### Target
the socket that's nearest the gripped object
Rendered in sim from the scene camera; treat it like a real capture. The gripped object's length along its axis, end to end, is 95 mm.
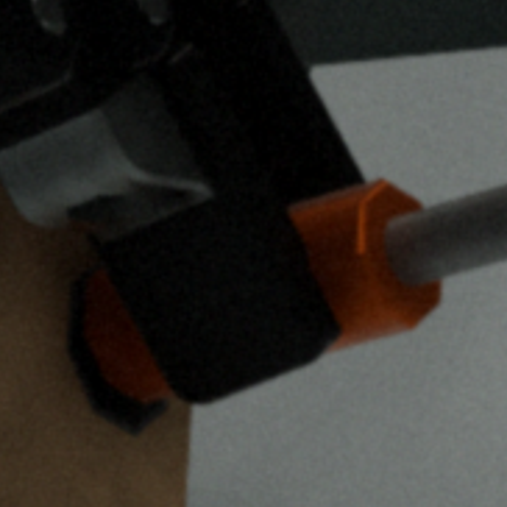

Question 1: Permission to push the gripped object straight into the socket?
No. Move the gripped object 1.5 mm down in the image and 2.0 mm away from the camera. Then guide it straight in.
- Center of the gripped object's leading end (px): (122, 332)
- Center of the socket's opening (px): (119, 347)
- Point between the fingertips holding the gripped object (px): (295, 341)
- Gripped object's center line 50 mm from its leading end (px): (479, 230)
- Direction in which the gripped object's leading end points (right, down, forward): [-0.79, 0.23, 0.57]
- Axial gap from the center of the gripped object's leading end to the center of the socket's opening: 2.2 mm
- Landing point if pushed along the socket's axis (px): (106, 336)
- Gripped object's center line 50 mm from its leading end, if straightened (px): (486, 243)
